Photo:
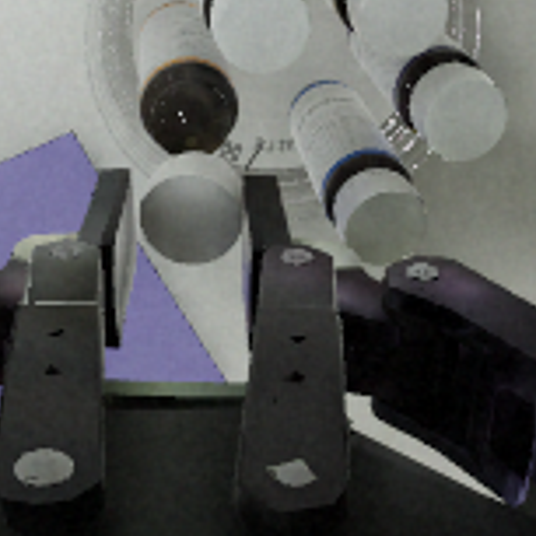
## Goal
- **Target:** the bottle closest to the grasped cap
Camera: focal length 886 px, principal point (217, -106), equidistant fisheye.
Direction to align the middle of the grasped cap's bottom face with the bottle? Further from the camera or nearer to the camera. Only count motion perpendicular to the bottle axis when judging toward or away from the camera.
nearer
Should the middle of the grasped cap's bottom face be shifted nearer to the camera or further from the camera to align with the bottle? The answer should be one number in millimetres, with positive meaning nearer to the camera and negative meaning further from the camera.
10
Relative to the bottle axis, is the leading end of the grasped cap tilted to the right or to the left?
right
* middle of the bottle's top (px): (191, 124)
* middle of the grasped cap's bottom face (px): (196, 194)
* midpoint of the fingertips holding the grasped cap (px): (191, 216)
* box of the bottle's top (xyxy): [152, 88, 230, 159]
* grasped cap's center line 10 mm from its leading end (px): (191, 214)
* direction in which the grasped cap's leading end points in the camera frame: [0.08, -0.08, 0.99]
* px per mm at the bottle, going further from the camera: 4.0
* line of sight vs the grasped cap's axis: 24.9 degrees
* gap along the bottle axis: 16 mm
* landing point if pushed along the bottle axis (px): (192, 164)
